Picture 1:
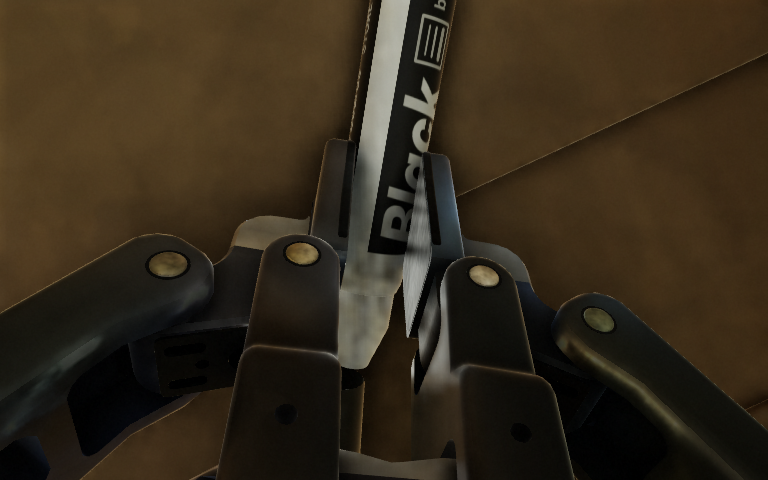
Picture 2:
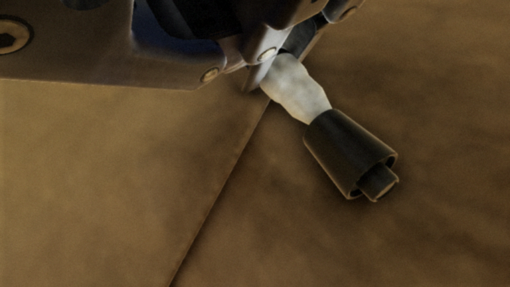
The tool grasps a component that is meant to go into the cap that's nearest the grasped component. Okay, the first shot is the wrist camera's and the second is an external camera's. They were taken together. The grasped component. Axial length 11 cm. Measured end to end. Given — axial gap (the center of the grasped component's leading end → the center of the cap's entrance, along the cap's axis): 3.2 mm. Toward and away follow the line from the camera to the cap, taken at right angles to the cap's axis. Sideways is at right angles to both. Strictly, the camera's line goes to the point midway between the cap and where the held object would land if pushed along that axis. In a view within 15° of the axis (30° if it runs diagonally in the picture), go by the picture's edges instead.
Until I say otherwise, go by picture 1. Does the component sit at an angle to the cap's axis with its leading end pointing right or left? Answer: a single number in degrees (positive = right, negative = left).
-1
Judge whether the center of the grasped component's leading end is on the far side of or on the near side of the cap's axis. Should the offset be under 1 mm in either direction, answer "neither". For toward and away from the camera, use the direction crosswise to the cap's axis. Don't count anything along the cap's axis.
Far side
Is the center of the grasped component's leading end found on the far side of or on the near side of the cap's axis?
Far side
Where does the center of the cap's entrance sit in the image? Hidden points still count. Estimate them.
[332, 376]
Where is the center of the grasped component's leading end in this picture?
[351, 361]
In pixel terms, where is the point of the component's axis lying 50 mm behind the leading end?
[387, 151]
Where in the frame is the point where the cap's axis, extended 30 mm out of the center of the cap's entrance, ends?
[350, 251]
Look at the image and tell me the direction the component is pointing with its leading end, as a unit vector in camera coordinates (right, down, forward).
[-0.17, 0.97, 0.17]
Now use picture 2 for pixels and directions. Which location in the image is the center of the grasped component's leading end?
[324, 120]
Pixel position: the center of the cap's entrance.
[321, 127]
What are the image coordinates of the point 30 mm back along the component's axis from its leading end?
[275, 70]
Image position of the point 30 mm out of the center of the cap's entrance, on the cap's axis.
[270, 76]
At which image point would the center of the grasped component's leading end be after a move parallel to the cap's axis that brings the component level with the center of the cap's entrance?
[331, 126]
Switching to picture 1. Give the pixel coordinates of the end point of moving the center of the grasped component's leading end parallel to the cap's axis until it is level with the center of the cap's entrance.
[349, 374]
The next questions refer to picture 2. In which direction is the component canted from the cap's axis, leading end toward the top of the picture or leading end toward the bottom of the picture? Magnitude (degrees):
Down, 1 degree
